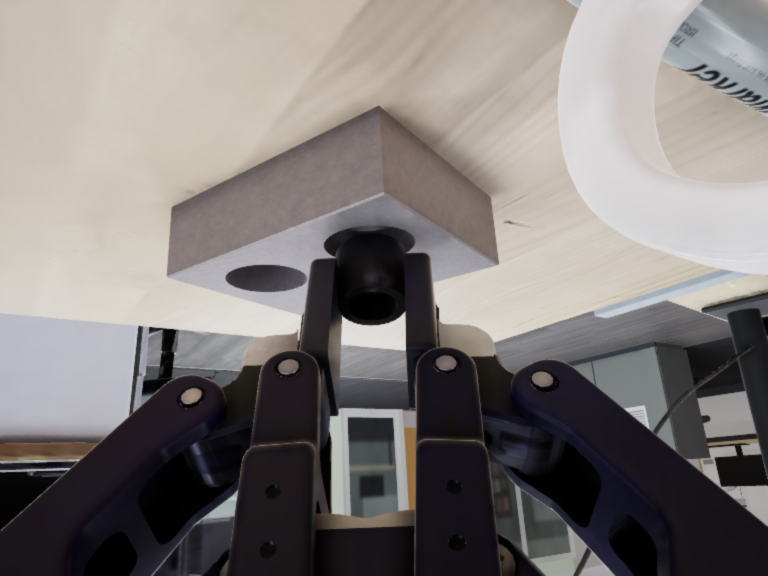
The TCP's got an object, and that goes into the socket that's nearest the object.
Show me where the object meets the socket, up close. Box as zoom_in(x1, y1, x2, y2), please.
zoom_in(310, 200, 460, 350)
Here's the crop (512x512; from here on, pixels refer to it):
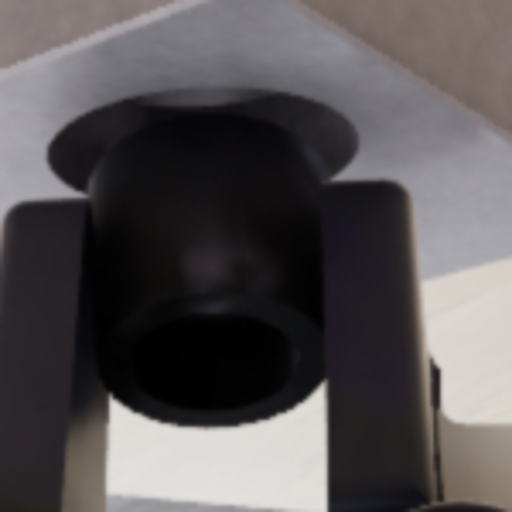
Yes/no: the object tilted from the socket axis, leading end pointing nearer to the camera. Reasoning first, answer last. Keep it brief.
If it were straight, the object would be seen about 68° from end-on
It's seen about 50° from end-on
Its rear end leans 68 - 50 = 18° nearer to the camera, so its leading end points further from the camera
So: No
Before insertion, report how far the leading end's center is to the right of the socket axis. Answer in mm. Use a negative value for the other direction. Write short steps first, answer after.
Leading end at (209, 196), socket at (203, 153)
Gap along the axis ≈ 3.6 mm
Pushed straight in, it lands at (207, 156)
Its miss has a component of 4.2 px to the right
Scale that way ≈ 11.97 px/mm
Offset = 4.2 / 11.97 = 0.4 mm
So: 0.4
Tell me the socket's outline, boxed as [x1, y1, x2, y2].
[46, 86, 358, 210]
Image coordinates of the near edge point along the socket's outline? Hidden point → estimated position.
(199, 86)
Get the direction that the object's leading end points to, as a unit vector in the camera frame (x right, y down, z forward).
[-0.03, -0.79, 0.61]
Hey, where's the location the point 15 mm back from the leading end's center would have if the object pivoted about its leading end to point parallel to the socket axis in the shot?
(218, 369)
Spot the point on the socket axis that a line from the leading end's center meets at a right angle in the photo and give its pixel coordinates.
(205, 193)
